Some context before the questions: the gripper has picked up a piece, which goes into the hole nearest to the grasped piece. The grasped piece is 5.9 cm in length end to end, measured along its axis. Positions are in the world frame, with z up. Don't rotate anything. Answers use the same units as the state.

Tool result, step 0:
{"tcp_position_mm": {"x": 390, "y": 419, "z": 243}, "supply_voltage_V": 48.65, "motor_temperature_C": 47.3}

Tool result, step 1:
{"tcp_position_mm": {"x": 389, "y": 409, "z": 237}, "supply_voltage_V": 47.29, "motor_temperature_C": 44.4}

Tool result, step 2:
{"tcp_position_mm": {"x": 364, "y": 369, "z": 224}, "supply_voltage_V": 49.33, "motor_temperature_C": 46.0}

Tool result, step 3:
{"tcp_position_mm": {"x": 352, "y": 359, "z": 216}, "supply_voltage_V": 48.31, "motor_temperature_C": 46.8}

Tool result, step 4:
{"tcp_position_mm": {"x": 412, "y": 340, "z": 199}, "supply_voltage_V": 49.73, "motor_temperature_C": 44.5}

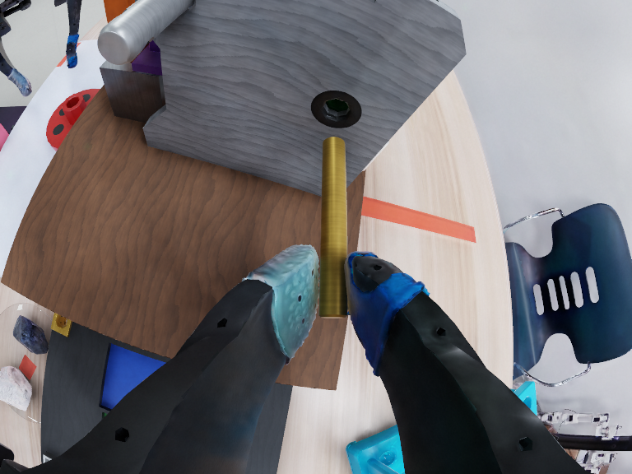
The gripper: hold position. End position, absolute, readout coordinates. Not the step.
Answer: {"x": 412, "y": 340, "z": 199}

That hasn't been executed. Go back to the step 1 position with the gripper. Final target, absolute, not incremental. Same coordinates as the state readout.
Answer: {"x": 389, "y": 409, "z": 237}

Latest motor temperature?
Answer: 44.5 C
